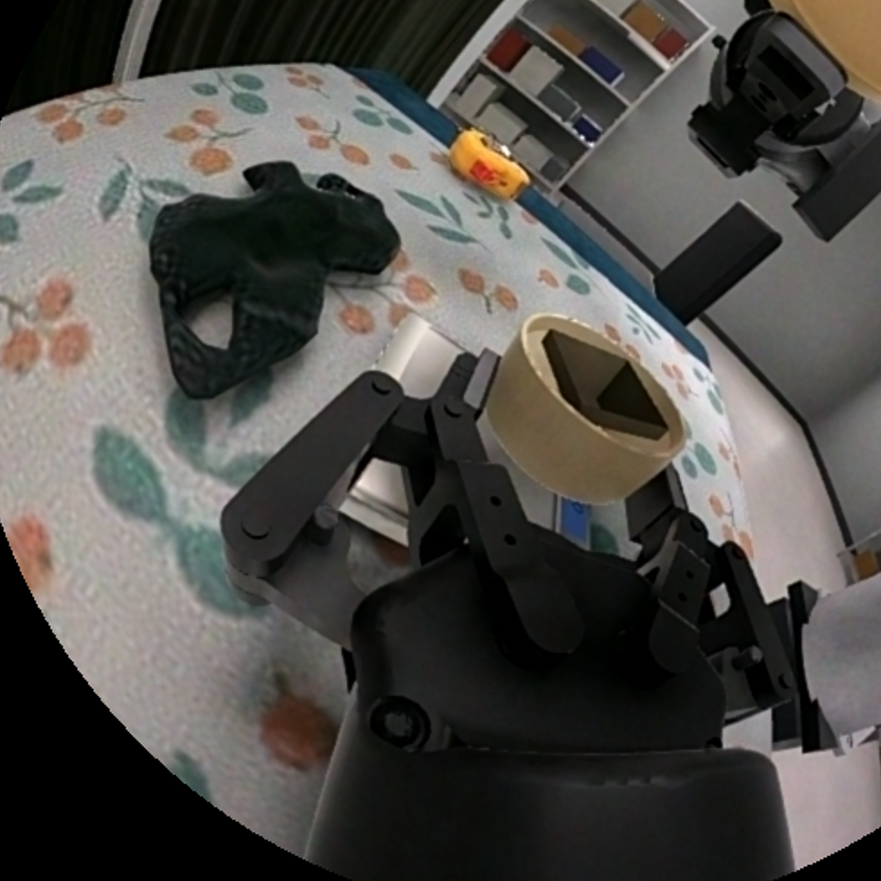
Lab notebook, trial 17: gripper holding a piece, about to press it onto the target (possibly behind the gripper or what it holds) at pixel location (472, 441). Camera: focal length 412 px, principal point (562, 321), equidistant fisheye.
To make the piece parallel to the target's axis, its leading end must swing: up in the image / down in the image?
Up
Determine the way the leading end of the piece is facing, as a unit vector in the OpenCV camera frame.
[-0.54, 0.76, 0.35]
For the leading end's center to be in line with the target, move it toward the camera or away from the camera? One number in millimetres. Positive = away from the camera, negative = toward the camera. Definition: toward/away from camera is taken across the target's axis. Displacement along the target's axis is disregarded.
-1.6
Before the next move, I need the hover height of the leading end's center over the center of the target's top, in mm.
39.3 mm
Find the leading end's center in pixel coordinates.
(563, 432)
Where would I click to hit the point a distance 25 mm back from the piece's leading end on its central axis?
(603, 384)
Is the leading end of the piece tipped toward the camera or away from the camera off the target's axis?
Toward
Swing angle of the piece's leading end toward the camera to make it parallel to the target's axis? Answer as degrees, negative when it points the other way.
-4
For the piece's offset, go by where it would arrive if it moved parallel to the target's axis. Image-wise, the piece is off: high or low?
Low
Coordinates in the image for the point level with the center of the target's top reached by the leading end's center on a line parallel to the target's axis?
(502, 475)
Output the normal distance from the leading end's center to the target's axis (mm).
19.3 mm
